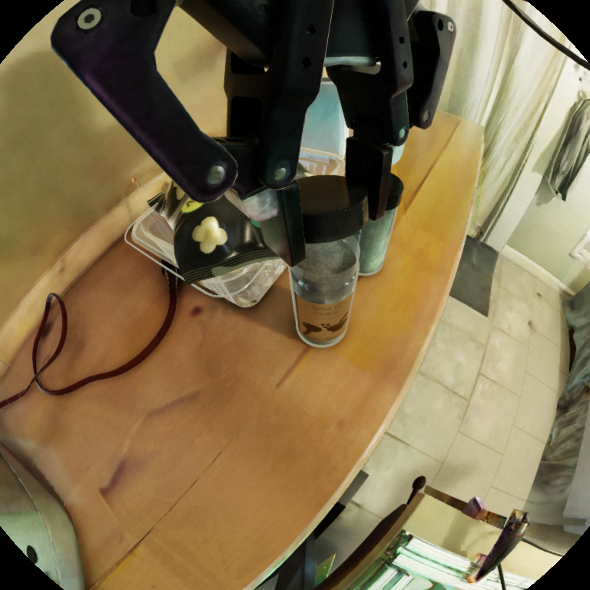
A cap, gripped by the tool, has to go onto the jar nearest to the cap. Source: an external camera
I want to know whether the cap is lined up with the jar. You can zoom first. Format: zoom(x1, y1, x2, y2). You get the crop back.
zoom(230, 150, 430, 350)
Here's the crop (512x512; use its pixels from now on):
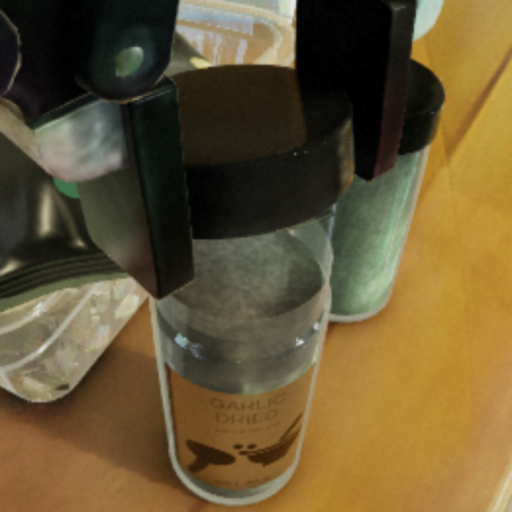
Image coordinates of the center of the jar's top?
[240, 275]
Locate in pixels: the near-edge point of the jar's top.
[240, 341]
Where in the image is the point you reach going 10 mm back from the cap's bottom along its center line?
[224, 121]
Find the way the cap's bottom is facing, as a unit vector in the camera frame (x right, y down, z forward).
[0.16, 0.69, 0.71]
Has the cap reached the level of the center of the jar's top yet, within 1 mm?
No
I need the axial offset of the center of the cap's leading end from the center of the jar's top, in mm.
33.4 mm
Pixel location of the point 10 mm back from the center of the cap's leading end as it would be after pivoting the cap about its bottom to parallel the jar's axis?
[230, 125]
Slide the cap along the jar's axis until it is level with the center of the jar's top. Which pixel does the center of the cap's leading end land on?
[229, 292]
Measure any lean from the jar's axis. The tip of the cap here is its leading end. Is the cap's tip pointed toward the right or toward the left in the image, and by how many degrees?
Toward the right, 6°
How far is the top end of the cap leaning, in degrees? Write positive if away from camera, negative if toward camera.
+9°
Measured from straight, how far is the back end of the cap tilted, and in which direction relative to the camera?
9°, away from the camera
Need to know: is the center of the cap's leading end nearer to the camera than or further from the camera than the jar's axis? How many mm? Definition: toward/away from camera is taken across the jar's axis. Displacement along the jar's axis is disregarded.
Nearer, 5.0 mm
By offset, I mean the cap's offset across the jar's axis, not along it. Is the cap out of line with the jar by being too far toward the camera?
Yes
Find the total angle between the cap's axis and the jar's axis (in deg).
11 degrees
